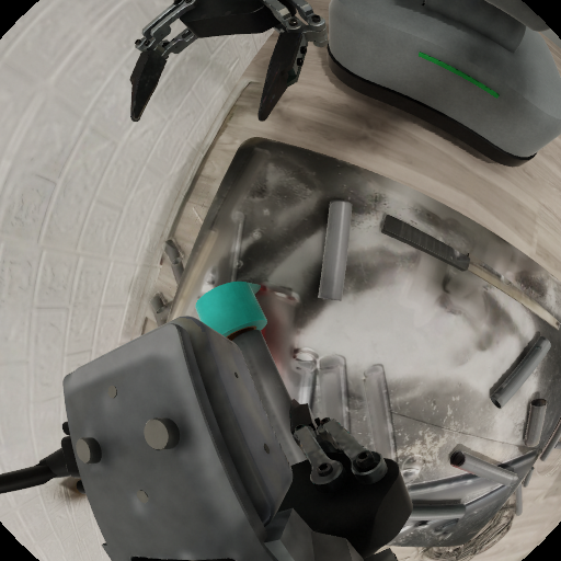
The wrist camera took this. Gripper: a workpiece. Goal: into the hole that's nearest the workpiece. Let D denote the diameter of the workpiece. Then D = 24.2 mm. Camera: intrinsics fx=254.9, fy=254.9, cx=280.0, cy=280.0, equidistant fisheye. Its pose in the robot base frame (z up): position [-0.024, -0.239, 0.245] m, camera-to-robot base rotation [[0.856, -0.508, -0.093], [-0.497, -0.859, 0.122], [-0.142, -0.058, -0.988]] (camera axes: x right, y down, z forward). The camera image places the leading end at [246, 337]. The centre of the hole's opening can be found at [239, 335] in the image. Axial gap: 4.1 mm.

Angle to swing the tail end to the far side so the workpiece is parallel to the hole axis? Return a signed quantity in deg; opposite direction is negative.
6
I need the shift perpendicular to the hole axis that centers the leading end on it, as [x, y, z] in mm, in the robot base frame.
[-4.1, 0.3, 1.2]
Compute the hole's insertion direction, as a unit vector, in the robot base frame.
[0.00, 0.97, -0.24]
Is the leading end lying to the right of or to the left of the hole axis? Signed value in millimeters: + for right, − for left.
4.3
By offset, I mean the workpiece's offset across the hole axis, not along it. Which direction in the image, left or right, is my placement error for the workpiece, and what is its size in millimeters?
Right, 4.3 mm
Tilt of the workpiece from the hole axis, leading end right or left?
right
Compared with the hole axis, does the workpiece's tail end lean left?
yes
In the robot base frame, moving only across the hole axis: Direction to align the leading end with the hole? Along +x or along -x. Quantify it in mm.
4.1 mm -x
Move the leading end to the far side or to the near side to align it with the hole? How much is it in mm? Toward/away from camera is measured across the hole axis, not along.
Unclear from this view: probably between 9.0 mm to the near side and 6.0 mm to the far side. A closer look or another angle would help.
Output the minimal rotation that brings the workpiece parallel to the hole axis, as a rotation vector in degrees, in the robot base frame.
[7, 0, 1]
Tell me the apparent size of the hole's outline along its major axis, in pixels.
32
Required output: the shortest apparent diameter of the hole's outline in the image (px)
8
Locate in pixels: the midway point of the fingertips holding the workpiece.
[279, 408]
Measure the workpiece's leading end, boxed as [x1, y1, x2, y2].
[231, 329, 261, 344]
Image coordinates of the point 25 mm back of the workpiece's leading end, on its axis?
[258, 366]
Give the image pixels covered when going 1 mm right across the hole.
1.3
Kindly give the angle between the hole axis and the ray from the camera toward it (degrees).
76
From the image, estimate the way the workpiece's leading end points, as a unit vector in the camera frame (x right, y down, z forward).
[-0.40, -0.79, 0.47]
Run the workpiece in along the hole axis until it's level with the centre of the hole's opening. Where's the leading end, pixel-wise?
[244, 332]
